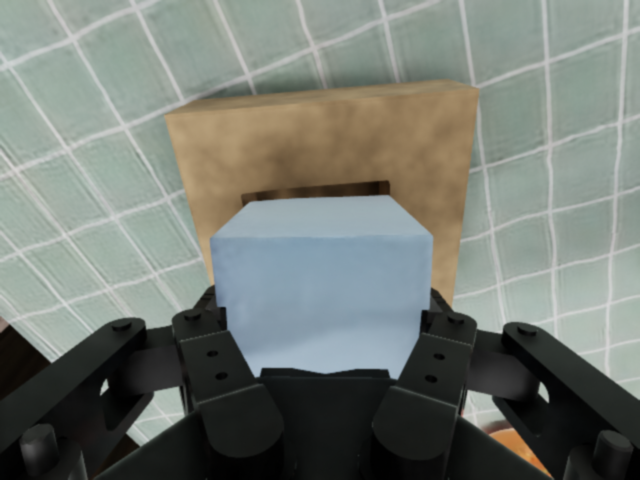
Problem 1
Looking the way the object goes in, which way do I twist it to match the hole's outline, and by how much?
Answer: Counterclockwise, 3°

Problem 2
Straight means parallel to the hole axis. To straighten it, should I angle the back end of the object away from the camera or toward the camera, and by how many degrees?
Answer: Away from the camera, 14 degrees

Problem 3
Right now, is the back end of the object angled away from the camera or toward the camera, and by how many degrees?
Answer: Toward the camera, 14 degrees
